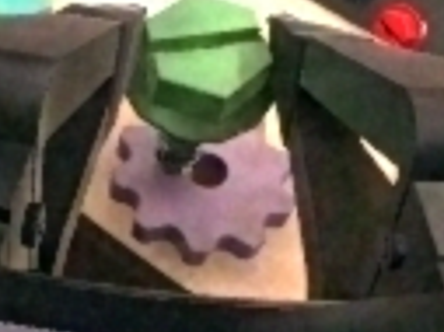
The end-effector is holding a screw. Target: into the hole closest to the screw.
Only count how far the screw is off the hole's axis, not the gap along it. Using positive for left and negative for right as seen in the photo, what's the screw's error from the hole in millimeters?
+9.6 mm
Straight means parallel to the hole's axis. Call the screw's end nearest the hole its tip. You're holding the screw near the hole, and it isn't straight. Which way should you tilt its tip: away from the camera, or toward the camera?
toward
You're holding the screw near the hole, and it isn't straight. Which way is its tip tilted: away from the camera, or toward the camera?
away
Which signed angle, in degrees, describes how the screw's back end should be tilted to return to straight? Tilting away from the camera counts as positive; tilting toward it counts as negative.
+10°
